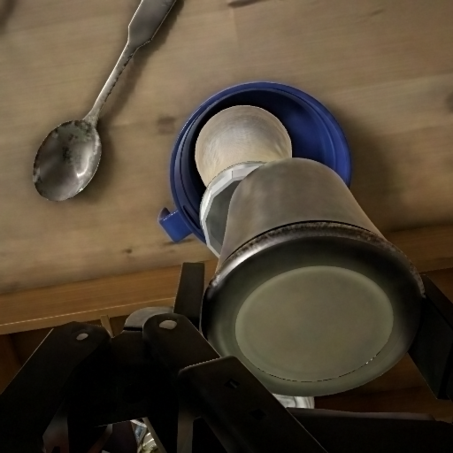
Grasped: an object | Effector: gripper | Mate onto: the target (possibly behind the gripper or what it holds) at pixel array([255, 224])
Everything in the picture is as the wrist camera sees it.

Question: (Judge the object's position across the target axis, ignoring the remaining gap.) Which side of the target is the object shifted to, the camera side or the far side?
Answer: The camera side, 4.1 mm.

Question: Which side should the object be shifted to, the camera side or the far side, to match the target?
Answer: The far side, 4.1 mm.

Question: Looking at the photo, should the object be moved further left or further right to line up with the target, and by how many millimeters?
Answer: Further left, 14.5 mm

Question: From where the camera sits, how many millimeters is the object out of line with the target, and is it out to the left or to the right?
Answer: 14.5 mm, to the right

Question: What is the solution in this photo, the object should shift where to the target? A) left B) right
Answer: A

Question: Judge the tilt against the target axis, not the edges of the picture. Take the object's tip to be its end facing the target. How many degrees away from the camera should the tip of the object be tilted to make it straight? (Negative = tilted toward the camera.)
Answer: 12°

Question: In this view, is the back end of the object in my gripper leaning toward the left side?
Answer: Yes
